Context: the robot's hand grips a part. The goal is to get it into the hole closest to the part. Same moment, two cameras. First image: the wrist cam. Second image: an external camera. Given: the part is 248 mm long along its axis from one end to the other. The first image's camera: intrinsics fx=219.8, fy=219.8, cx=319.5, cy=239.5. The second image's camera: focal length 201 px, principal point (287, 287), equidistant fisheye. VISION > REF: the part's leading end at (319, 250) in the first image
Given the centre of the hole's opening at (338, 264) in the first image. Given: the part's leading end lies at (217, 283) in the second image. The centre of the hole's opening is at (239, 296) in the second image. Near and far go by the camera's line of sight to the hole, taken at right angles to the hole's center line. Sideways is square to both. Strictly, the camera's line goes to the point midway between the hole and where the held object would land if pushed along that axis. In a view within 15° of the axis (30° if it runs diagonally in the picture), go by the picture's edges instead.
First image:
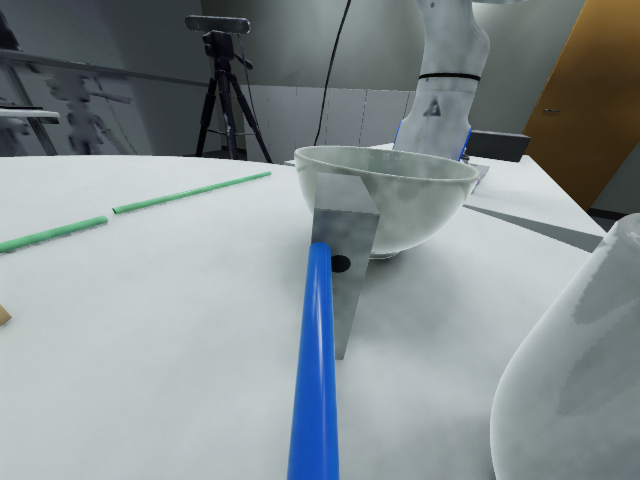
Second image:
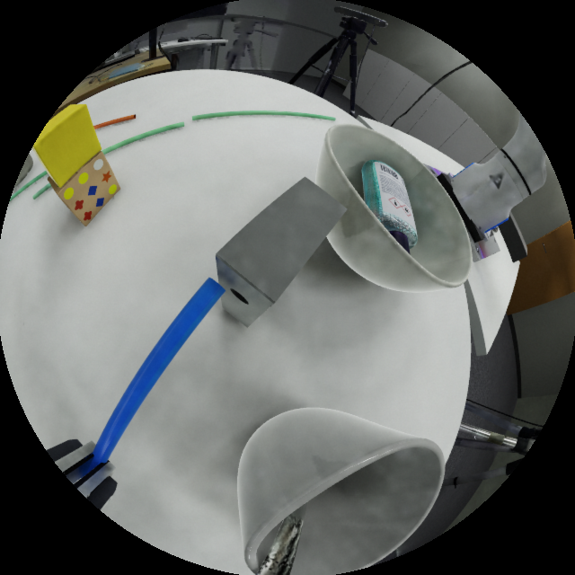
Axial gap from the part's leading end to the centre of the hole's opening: 3.3 mm
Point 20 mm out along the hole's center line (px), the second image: (207, 335)
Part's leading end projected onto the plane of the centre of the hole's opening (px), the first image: (319, 245)
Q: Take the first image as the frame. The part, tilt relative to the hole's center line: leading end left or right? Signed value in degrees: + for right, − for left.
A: 1
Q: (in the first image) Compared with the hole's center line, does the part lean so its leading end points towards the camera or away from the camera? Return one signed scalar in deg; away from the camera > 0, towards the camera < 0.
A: -5
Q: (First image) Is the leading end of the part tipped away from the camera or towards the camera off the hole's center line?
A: Towards
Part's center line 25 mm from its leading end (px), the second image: (174, 336)
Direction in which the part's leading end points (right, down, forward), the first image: [0.02, -0.58, 0.82]
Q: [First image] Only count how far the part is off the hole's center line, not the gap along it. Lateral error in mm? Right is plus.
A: -7.0 mm
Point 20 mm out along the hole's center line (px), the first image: (342, 301)
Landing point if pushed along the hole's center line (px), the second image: (223, 277)
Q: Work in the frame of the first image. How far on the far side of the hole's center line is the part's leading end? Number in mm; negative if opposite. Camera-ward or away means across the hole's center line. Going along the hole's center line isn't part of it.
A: -9.1
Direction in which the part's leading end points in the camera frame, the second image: [0.58, -0.75, 0.31]
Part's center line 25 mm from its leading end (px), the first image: (317, 306)
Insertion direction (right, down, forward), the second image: [0.56, -0.73, 0.39]
